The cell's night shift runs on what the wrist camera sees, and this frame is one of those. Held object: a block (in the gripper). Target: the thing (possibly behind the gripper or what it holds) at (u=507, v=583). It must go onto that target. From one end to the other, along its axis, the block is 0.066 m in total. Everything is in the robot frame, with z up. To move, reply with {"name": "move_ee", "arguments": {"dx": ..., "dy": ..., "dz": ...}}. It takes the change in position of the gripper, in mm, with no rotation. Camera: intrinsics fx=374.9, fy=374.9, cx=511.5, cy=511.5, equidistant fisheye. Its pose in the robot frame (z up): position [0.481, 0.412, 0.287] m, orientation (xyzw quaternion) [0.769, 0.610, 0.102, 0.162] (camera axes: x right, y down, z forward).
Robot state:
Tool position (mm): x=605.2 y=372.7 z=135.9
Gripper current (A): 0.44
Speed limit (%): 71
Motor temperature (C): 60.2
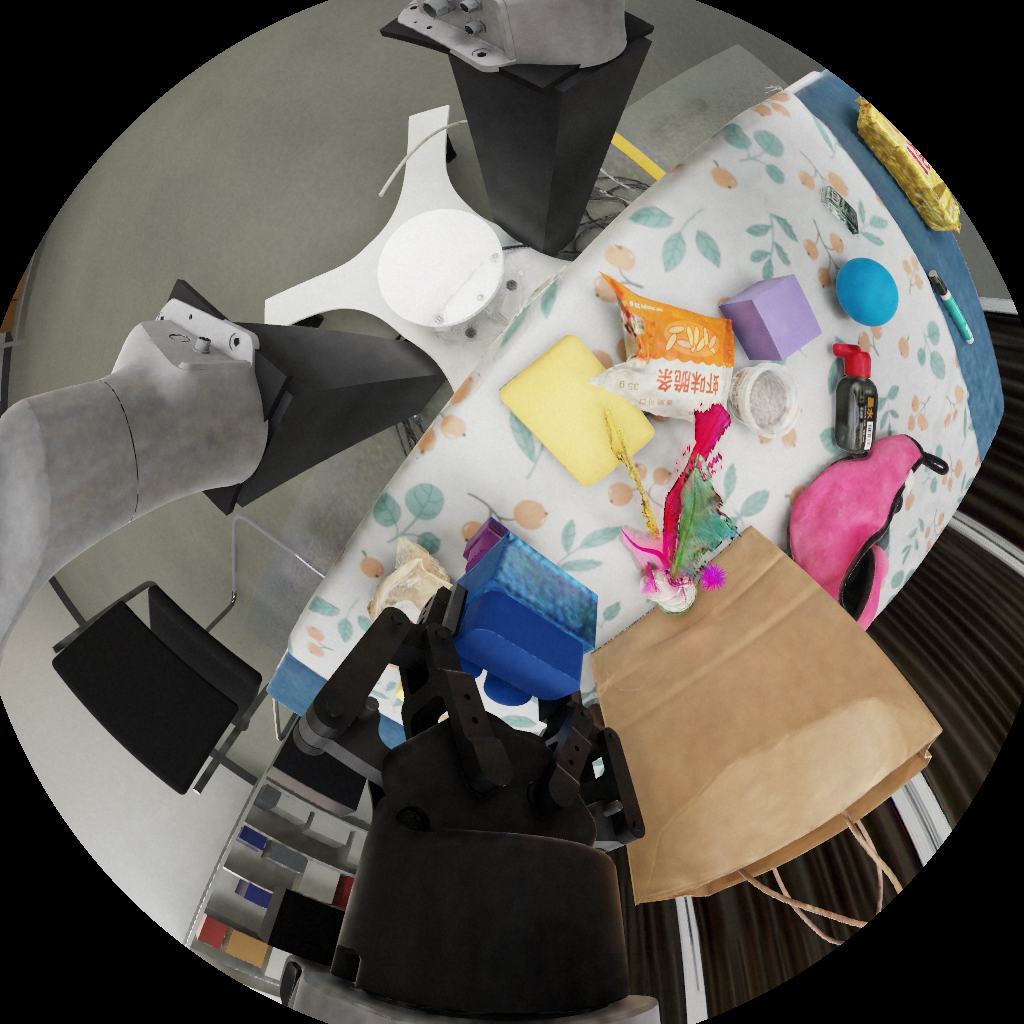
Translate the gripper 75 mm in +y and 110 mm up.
{"name": "move_ee", "arguments": {"dx": 0.0, "dy": 75.0, "dz": 110.0}}
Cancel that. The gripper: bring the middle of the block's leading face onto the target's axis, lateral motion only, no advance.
{"name": "move_ee", "arguments": {"dx": 13.0, "dy": -12.6, "dz": 0.0}}
